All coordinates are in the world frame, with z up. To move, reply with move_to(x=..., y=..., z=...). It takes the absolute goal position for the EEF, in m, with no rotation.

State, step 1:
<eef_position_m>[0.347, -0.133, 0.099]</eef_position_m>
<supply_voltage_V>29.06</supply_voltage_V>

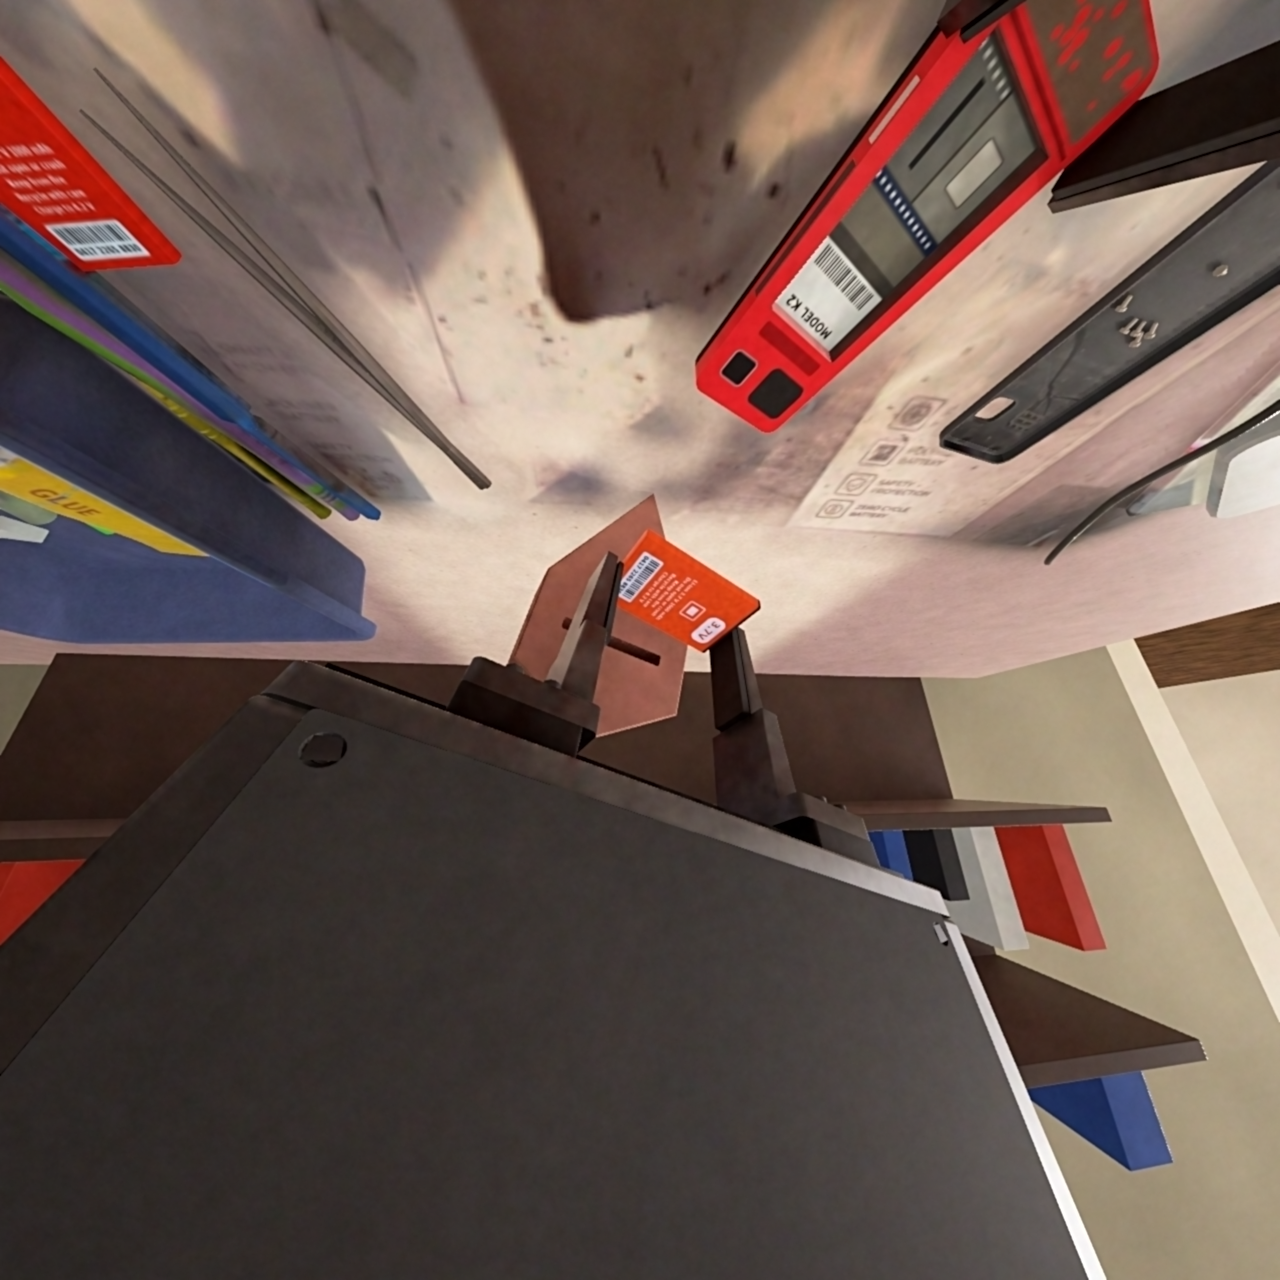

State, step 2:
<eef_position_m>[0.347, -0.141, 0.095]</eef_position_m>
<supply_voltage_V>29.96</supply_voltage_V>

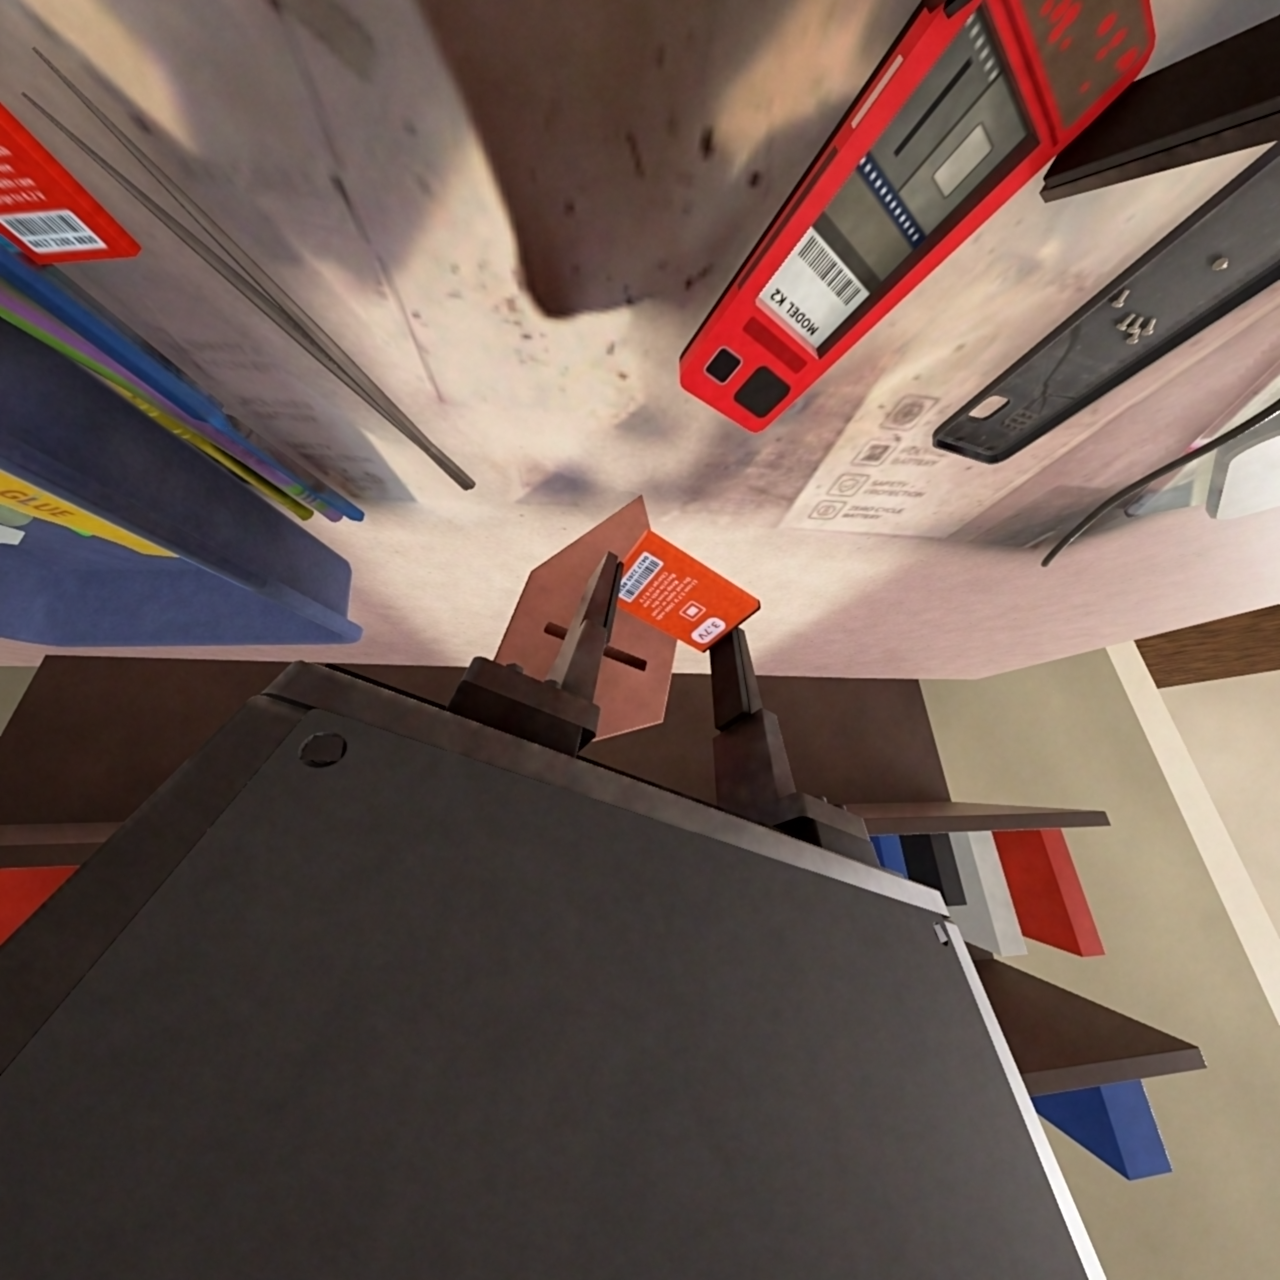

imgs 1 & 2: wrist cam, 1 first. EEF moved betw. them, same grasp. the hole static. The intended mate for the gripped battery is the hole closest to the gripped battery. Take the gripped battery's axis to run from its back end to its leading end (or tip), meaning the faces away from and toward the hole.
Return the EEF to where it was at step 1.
move_to(x=0.347, y=-0.133, z=0.099)
